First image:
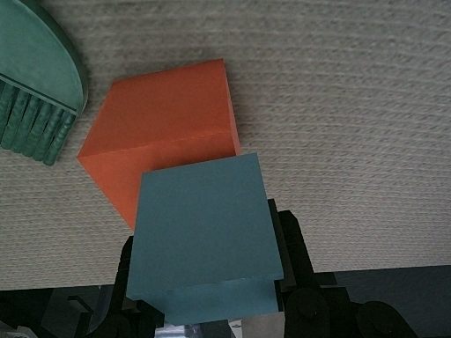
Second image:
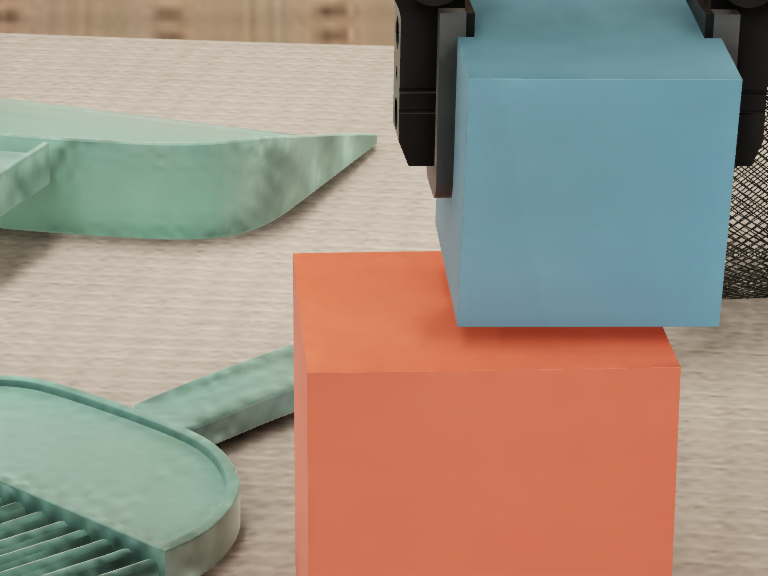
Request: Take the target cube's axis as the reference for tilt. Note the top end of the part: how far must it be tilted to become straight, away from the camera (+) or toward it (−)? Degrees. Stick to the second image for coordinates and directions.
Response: 5°

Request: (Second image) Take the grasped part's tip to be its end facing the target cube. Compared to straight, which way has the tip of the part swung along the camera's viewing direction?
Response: Away from the camera

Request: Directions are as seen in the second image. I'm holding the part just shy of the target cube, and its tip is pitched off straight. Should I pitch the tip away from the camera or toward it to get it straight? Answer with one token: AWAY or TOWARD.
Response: TOWARD

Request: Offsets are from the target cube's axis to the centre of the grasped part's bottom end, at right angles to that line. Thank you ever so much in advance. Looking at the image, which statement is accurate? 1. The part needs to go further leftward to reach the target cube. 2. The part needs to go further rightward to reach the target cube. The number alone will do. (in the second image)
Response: 1

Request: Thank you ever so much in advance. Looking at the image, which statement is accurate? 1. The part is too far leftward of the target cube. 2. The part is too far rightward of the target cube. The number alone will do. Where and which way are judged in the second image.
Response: 2

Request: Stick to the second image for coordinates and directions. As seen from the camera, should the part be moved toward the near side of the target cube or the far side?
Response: near

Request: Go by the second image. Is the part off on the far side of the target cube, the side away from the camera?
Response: Yes

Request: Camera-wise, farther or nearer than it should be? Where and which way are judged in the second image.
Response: Farther

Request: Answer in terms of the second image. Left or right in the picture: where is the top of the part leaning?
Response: Right

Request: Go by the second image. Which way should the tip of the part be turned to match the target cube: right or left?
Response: Right

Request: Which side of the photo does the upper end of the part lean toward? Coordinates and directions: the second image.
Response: The right.
